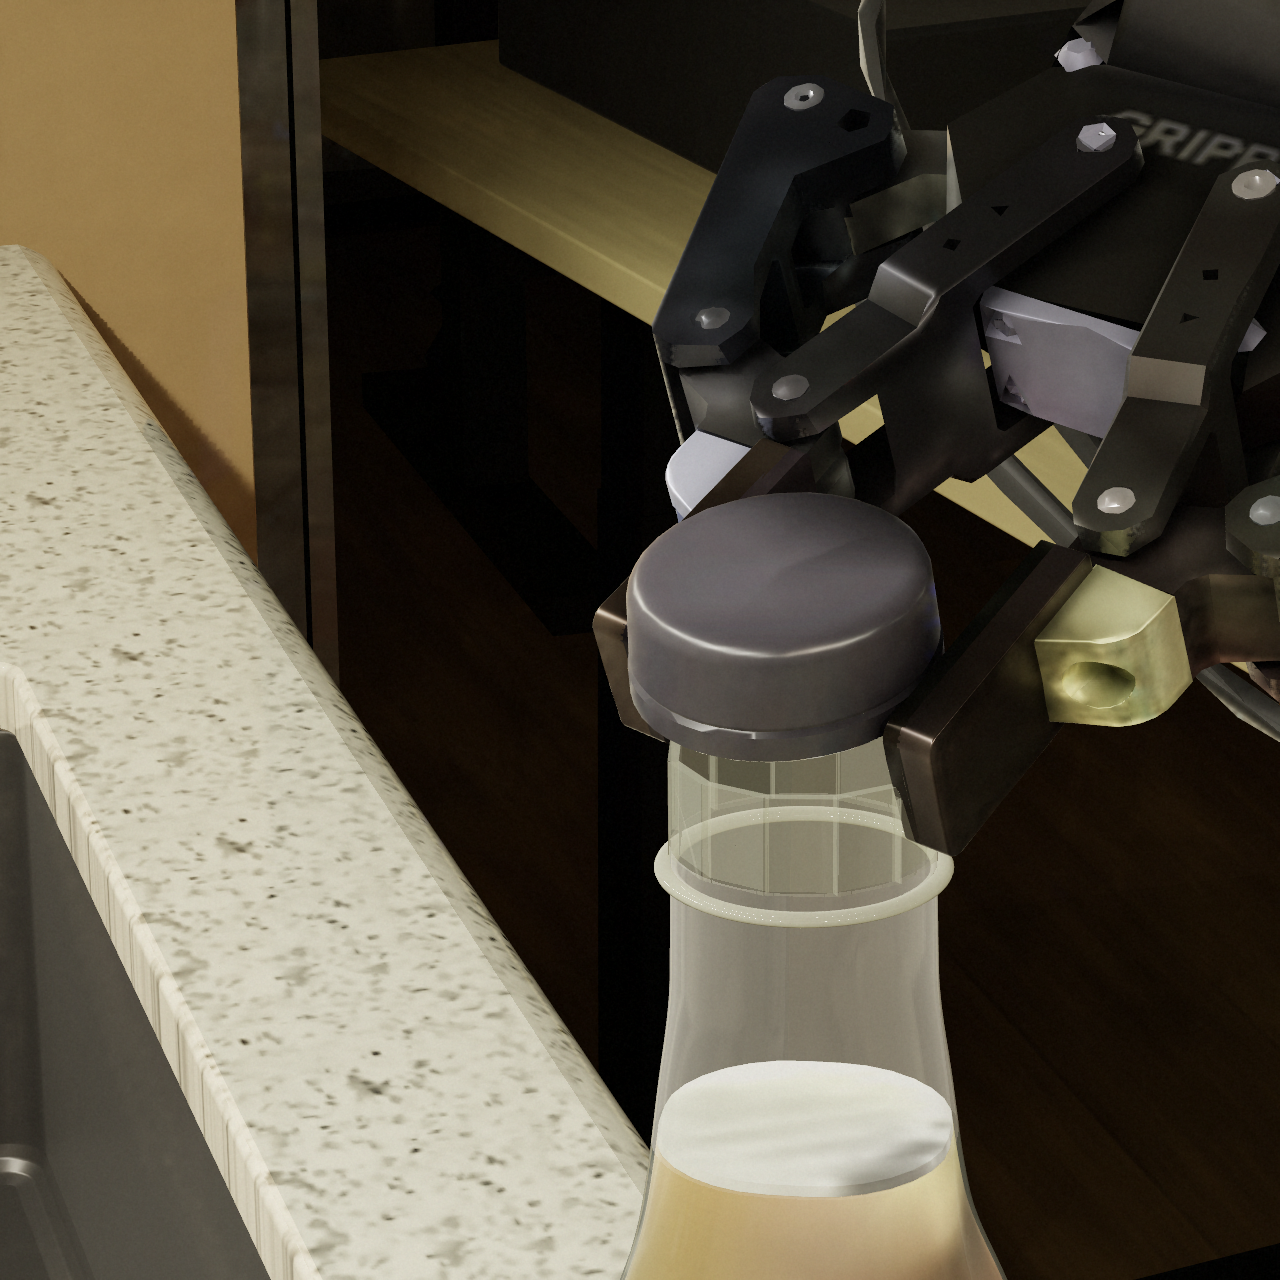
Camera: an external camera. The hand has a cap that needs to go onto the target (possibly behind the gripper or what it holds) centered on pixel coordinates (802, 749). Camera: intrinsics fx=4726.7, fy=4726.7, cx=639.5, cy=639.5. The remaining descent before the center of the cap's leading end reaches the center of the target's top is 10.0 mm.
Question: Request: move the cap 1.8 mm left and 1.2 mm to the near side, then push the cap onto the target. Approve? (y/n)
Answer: No. That move goes the wrong way. Tilt the cap's back end 4° right and 14° to the far side, pivoting on its bottom. Move the cap 1.8 mm right and 1.2 mm to the near side. Then push it straight on.
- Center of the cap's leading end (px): [788, 672]
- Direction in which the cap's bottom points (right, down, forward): [0.09, 0.84, 0.54]
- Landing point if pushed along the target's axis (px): [788, 746]
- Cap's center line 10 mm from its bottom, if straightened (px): [788, 597]
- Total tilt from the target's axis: 14°
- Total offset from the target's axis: 2.2 mm
